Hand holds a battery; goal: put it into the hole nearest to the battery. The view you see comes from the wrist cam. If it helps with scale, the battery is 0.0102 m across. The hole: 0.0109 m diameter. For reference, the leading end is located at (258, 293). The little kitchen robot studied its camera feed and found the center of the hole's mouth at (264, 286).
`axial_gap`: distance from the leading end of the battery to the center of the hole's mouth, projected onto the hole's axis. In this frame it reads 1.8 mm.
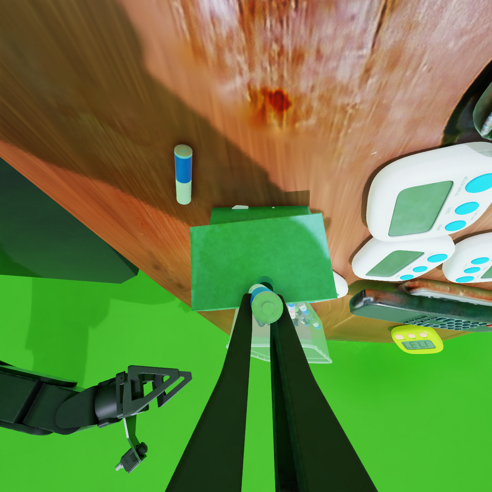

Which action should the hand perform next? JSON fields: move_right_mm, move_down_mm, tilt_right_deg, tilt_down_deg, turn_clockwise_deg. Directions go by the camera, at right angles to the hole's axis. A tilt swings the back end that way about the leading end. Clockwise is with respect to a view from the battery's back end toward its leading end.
{"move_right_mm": 3.0, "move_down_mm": -4.0, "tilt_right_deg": -6, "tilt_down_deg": -10, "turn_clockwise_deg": 0}
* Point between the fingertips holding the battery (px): (261, 299)
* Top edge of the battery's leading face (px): (258, 283)
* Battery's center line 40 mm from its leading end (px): (266, 305)
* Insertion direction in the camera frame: [0.09, 0.27, 0.96]
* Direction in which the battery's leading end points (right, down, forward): [-0.01, 0.10, 0.99]
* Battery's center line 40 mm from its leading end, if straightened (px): (254, 285)
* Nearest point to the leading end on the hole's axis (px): (264, 285)
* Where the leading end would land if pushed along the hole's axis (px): (258, 294)
